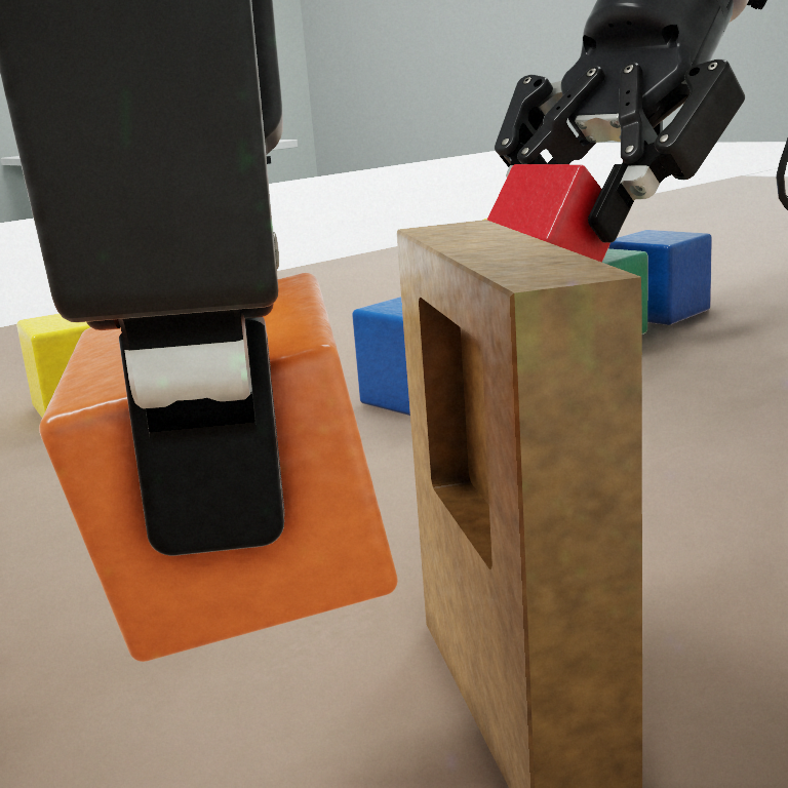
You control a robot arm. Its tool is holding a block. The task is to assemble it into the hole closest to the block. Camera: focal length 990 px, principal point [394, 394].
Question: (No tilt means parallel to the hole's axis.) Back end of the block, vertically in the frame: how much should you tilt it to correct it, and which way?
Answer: 7°, up

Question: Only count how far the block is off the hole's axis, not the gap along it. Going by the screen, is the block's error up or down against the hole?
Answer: The error is up on the screen.

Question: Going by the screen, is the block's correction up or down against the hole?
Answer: The correction is down on the screen.

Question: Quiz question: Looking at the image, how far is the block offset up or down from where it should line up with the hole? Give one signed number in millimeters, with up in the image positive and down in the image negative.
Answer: +4 mm

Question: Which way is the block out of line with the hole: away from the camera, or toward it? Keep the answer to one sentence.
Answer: It is out of line toward the camera.

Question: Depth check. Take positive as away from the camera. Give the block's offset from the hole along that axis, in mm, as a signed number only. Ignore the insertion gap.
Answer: -34

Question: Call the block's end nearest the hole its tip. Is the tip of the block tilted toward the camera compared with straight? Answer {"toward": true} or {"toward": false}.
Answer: {"toward": true}
